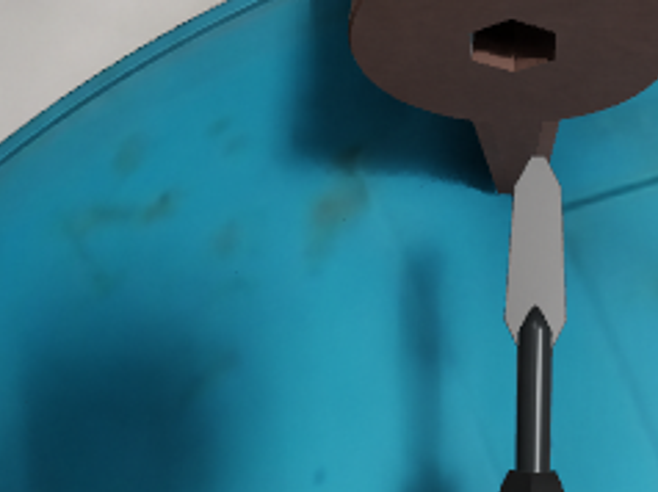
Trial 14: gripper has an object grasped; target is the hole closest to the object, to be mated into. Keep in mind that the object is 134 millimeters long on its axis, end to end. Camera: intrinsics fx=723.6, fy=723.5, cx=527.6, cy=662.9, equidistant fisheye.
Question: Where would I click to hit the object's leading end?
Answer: [538, 157]
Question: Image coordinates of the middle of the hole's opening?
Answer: [512, 46]
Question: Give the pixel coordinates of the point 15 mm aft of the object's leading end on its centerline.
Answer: [535, 320]
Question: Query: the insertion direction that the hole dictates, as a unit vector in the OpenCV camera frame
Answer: [0.01, -0.98, -0.18]
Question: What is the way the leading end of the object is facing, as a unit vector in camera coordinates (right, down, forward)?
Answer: [0.02, -0.95, -0.32]
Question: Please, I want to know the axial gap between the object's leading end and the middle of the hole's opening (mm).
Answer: 12.6
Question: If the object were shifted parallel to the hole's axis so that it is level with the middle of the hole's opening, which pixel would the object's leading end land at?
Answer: [538, 49]
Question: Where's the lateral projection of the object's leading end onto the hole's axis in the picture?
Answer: [510, 154]
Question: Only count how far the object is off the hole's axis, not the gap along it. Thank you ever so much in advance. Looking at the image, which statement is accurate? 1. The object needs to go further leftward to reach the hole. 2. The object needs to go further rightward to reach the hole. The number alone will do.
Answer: 1
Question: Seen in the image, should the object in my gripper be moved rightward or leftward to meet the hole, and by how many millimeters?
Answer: Leftward, 2.3 mm
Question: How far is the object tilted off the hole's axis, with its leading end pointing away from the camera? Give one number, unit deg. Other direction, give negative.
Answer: -8
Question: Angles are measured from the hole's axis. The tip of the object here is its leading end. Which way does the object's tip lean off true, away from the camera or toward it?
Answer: Toward
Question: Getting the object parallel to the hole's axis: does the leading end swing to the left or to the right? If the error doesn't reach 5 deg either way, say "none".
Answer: none
